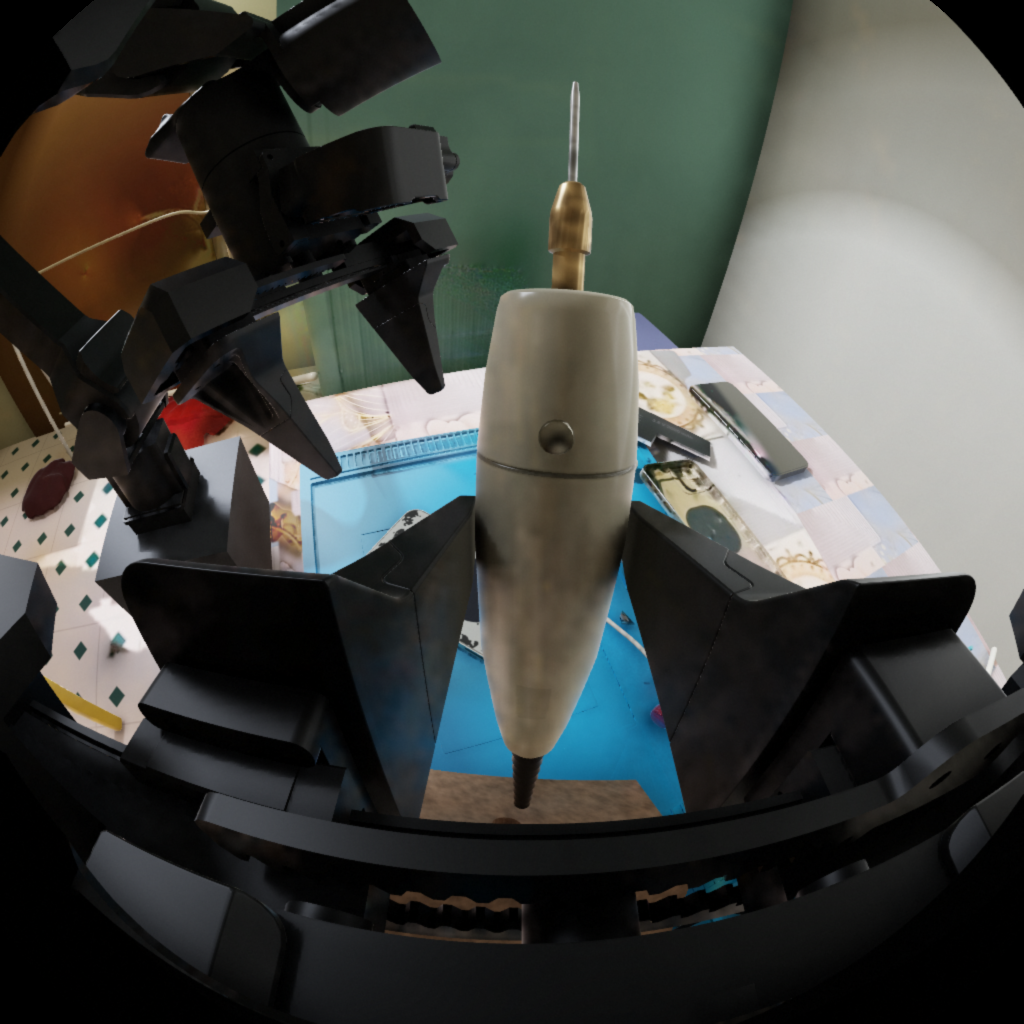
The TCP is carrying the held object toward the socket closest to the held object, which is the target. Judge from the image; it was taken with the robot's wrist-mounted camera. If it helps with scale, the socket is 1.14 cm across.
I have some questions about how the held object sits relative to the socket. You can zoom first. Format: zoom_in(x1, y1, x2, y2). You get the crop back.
zoom_in(450, 720, 600, 870)
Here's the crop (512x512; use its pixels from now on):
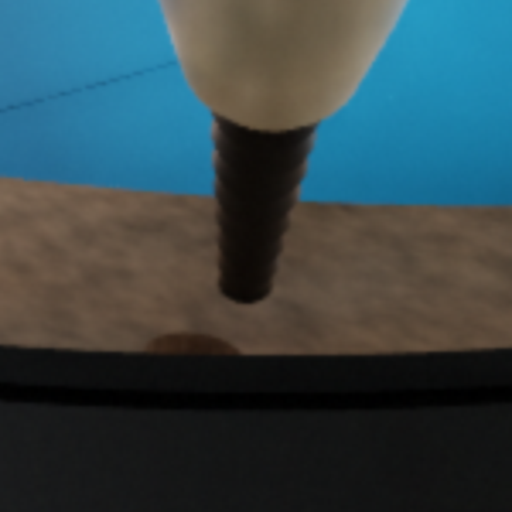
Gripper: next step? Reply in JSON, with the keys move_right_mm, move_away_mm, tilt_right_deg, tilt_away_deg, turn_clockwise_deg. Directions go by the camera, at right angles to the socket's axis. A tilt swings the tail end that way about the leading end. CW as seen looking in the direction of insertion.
{"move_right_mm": -4.4, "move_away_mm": -7.5, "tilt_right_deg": 1, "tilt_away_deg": 27, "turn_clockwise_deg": 0}
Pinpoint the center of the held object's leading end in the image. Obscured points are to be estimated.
[245, 281]
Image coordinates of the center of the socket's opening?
[193, 359]
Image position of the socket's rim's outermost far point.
[198, 333]
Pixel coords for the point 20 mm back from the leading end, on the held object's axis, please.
[257, 184]
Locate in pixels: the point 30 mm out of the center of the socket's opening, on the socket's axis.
[226, 130]
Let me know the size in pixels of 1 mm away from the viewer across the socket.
4.7
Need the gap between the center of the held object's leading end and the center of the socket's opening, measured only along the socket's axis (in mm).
7
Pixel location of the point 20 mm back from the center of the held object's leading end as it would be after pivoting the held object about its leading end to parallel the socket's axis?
[268, 130]
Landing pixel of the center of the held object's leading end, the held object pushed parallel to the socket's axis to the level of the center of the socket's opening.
[237, 330]
